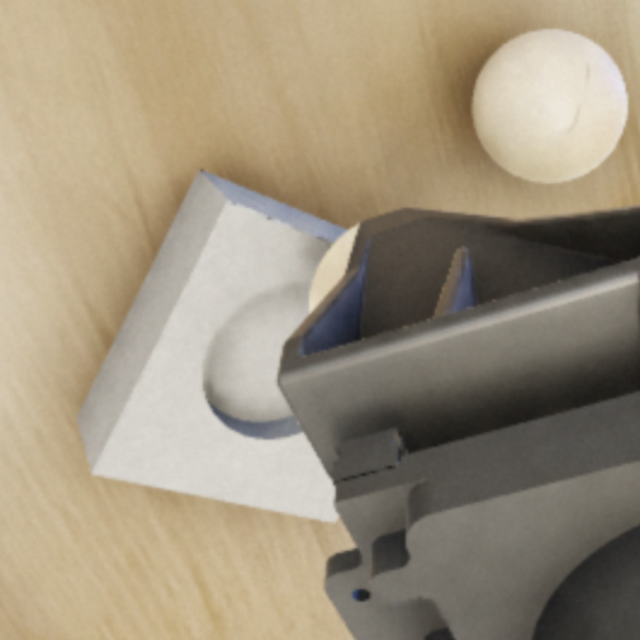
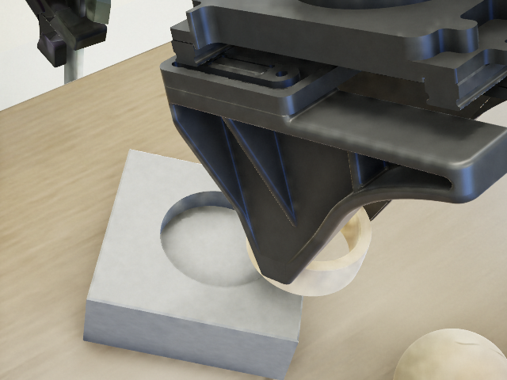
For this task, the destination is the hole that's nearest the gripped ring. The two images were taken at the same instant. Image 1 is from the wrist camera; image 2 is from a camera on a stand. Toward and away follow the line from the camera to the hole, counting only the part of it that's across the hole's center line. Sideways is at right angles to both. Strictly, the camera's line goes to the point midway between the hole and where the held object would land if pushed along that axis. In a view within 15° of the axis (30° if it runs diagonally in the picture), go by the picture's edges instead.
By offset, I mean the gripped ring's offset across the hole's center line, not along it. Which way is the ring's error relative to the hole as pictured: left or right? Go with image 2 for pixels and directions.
Right

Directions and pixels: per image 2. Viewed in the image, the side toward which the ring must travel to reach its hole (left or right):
Left

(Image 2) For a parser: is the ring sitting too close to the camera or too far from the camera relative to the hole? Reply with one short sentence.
It is too close to the camera.
